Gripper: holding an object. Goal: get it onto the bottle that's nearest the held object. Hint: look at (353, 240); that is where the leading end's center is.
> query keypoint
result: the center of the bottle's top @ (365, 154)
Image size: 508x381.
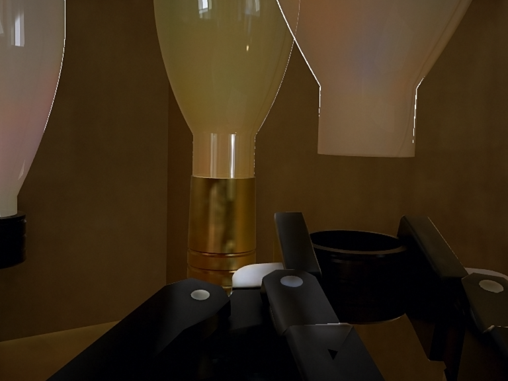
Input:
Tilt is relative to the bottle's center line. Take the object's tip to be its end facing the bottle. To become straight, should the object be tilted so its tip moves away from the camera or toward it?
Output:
It should be tilted so its tip moves away from the camera.

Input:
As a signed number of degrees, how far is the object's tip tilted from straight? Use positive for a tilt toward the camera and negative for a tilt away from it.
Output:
+2°

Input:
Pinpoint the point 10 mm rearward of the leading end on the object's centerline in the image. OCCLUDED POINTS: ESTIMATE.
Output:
(351, 276)

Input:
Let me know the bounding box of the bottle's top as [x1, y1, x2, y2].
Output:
[318, 152, 414, 157]

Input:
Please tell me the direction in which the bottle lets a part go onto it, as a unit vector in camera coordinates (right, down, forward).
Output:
[0.03, -1.00, -0.10]

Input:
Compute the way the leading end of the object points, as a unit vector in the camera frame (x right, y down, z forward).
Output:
[0.03, -0.99, -0.14]

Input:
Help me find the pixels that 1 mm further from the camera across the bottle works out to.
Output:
0.1

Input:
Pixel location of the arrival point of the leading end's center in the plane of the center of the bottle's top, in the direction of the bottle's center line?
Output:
(357, 154)

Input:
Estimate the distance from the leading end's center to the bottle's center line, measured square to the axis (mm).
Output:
3
